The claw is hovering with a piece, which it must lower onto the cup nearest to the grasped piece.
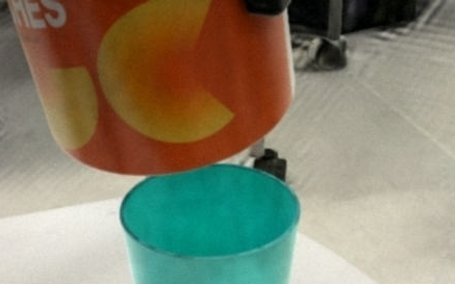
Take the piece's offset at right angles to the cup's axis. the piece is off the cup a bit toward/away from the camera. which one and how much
away, 11.5 mm
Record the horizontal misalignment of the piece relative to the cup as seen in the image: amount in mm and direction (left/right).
9.0 mm left
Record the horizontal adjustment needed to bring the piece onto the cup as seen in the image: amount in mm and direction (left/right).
9.0 mm right
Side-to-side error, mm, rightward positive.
-9.0 mm
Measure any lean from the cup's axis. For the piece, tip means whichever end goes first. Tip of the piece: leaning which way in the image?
Right
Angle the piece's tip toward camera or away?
toward
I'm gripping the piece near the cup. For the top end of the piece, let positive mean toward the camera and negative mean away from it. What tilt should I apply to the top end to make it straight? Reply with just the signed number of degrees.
-8.9
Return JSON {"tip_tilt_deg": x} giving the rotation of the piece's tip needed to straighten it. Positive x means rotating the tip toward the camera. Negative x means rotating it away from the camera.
{"tip_tilt_deg": 8.9}
